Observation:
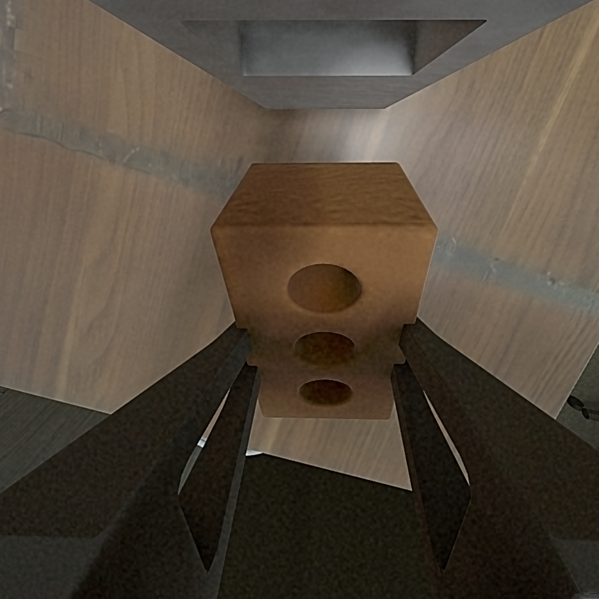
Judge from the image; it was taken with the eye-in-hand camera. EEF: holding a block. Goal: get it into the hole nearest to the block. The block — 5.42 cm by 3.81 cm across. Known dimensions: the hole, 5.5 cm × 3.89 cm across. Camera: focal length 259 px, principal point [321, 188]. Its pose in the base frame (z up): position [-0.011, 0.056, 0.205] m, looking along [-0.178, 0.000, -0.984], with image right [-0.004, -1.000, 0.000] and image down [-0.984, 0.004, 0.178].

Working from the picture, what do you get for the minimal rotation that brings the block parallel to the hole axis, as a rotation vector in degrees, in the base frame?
[0, 19, -1]
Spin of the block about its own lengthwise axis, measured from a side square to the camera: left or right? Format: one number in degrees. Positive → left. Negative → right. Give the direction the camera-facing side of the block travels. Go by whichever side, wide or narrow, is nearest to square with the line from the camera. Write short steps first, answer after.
Across its leading end, its midline runs from [233, 187] to [416, 186]
Square to the camera, that would run from [232, 188] to [415, 186]
So it's rolled about 1° left
=> 1
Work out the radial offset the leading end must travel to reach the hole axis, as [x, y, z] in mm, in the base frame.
[0.0, -1.5, 5.6]
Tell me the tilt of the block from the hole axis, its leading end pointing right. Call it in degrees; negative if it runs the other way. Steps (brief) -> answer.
Leading end at [323, 187]
50 mm back along its center line: [325, 299]
If it were straight, that would be at [324, 336]
The difference has a component of 0.8 px right
At about 2.78 px/mm, that's 0.8 / 2.78 = 0.3 mm
Its rear end leans asin(0.3 / 50) = 0° that way
=> 0
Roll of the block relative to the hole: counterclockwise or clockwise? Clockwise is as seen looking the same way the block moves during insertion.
Counterclockwise
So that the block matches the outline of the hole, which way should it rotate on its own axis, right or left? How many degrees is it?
Right, 2 degrees
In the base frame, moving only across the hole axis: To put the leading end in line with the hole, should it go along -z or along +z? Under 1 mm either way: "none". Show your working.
Move right ≈ 1.6 mm, along [0.00, -1.00, 0.02]
Move farther from the camera ≈ -5.6 mm, along [0.00, -0.02, -1.00]
z: 1.6 × 0.02 + -5.6 × -1.0 = 5.6 mm
=> +z
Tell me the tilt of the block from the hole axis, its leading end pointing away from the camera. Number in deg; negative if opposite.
-19
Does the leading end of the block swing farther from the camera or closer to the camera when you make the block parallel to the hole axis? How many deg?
Farther, 19 degrees
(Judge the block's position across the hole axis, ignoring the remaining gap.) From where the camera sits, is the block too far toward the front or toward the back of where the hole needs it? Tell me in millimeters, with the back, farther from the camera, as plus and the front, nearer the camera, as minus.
+5.6 mm
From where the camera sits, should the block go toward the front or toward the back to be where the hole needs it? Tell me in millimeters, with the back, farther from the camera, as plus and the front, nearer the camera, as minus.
-5.6 mm
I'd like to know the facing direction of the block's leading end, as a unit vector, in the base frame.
[0.95, 0.01, 0.32]
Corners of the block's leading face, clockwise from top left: [250, 162], [400, 161], [441, 227], [207, 226]
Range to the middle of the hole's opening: 7.3 cm
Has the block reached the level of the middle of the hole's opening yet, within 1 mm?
No
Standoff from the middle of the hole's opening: 34.3 mm
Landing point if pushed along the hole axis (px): [323, 62]
